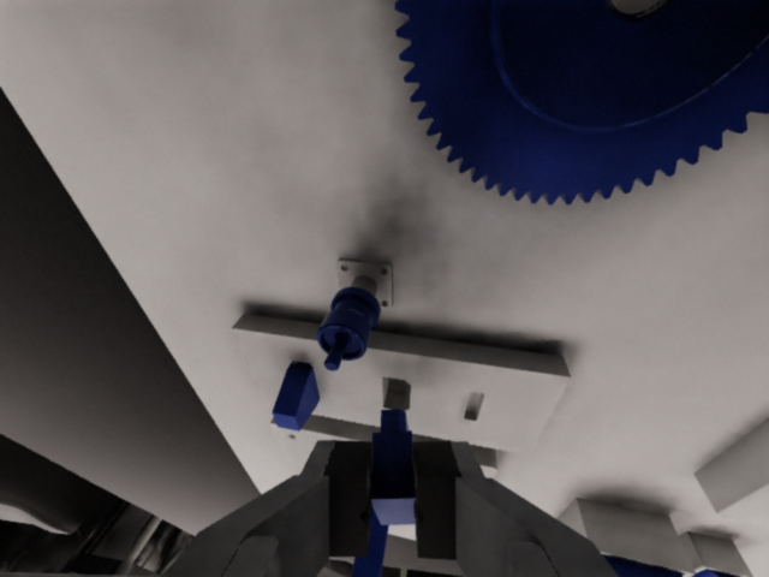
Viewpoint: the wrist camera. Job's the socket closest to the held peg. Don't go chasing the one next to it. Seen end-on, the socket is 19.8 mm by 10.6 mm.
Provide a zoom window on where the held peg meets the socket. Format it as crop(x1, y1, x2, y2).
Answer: crop(310, 350, 520, 560)
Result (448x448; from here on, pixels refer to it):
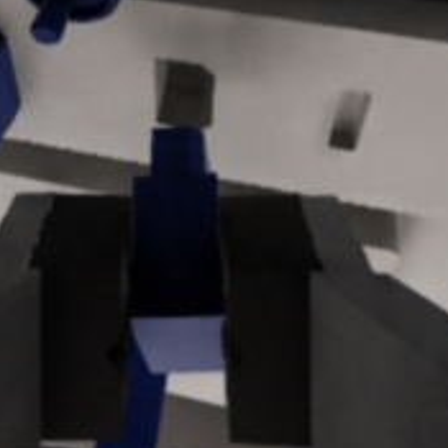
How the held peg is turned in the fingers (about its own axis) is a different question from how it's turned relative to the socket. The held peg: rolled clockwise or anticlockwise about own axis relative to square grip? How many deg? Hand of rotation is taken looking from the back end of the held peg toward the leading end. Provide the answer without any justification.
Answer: anticlockwise, 7 deg
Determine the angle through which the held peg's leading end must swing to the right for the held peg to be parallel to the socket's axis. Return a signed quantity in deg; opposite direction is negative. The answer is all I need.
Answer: 10
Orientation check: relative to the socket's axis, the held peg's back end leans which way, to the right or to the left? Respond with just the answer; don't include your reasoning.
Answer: right
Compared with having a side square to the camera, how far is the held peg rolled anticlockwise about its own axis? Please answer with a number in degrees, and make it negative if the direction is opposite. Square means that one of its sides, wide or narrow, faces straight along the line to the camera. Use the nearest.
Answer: 7
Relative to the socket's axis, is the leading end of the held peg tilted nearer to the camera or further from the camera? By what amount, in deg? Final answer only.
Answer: 0 deg
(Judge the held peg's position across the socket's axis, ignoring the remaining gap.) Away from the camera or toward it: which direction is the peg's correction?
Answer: Away from the camera.
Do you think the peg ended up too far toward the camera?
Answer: Yes
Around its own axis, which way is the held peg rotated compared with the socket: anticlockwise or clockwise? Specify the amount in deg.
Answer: anticlockwise, 8 deg
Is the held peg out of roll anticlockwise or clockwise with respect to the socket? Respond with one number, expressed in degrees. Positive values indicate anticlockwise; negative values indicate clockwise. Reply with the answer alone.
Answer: 8
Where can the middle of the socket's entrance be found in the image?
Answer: (183, 97)
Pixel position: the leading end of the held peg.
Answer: (183, 154)
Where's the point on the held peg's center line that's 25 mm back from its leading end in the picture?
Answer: (184, 343)
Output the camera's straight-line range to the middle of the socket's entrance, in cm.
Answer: 12.1 cm
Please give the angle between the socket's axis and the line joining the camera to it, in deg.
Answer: 56 deg
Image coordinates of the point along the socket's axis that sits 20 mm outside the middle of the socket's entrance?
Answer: (162, 208)
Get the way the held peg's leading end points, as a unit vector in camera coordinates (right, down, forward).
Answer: [0.02, -0.60, 0.80]
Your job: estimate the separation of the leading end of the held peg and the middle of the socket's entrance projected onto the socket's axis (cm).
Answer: 1.30 cm
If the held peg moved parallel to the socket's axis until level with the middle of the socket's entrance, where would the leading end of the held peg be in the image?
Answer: (196, 84)
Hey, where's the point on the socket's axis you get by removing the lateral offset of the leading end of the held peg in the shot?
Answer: (170, 166)
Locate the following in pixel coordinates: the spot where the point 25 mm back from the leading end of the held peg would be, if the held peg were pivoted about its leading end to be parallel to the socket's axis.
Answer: (150, 337)
